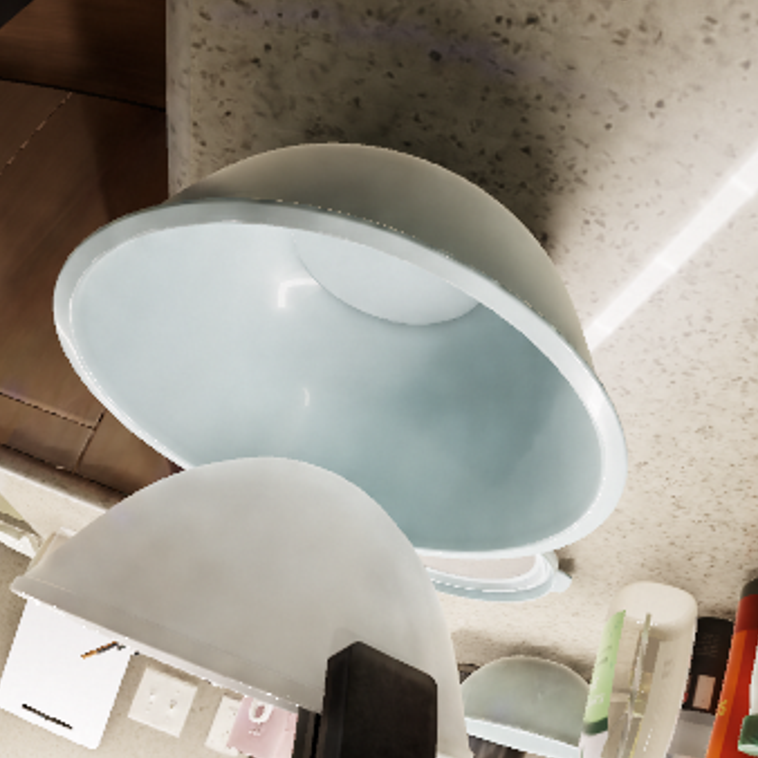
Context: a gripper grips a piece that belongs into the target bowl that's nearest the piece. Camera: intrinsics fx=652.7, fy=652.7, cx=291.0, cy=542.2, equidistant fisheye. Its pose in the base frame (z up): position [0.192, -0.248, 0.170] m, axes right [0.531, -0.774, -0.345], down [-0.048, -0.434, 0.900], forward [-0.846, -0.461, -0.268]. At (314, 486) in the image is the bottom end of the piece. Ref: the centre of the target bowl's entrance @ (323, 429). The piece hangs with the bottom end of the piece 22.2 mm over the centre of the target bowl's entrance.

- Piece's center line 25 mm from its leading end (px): (283, 565)
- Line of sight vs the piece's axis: 69.8 degrees
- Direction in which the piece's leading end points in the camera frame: [0.35, -0.90, 0.26]
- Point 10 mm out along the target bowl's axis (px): (313, 456)
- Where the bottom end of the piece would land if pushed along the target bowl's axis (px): (339, 421)
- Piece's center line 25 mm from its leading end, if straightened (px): (284, 565)
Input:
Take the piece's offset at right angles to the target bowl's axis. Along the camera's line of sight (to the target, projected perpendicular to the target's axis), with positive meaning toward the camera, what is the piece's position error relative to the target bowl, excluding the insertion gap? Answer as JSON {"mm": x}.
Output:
{"mm": 9}
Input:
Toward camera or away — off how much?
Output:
9 mm toward the camera.
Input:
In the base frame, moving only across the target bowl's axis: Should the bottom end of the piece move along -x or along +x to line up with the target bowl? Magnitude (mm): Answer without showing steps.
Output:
10 mm -x
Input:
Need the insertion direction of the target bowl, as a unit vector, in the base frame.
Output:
[0.00, 0.00, -1.00]
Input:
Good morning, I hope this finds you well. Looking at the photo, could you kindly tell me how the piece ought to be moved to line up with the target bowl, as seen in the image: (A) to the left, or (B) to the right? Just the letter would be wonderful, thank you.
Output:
A
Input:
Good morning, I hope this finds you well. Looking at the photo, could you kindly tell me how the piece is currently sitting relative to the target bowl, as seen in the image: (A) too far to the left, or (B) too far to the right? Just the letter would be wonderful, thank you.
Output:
B
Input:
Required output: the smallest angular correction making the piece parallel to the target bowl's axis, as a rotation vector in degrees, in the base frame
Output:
[0, 1, 0]
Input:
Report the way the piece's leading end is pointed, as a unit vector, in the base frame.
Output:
[0.01, 0.00, -1.00]
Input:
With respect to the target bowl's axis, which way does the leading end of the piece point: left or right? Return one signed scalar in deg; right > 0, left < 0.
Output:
0.3
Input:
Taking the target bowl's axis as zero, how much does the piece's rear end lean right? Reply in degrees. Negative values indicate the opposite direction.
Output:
-0.3
